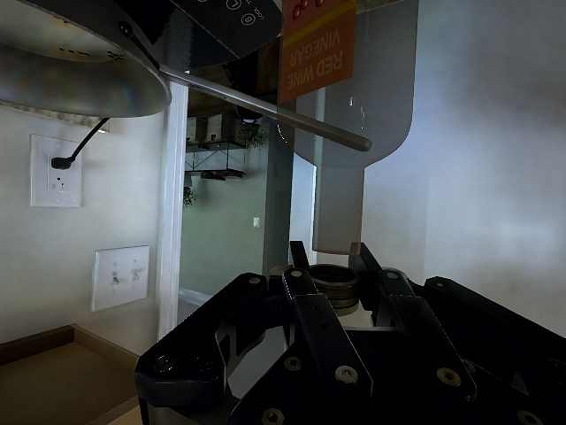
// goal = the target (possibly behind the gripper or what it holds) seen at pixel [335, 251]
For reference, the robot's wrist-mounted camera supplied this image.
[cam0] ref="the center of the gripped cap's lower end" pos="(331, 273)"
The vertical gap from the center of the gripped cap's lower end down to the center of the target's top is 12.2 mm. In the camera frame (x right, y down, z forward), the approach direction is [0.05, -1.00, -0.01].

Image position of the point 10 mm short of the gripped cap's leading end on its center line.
(330, 290)
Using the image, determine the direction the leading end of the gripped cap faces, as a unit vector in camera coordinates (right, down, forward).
[0.04, -0.99, -0.16]
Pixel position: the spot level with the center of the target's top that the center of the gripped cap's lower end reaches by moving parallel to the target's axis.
(332, 250)
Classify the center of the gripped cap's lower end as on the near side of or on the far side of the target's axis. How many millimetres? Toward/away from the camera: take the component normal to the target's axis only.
Hard to tell from this view: somewhere between 4 mm to the near side and 13 mm to the far side. A closer look or another angle would help.
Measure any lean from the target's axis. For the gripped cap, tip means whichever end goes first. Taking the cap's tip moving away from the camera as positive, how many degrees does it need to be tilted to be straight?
9°
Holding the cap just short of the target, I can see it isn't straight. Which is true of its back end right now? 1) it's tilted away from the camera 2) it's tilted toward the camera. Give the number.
1
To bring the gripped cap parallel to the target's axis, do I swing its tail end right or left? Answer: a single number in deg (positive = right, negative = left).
1
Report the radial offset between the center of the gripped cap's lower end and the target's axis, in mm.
2 mm
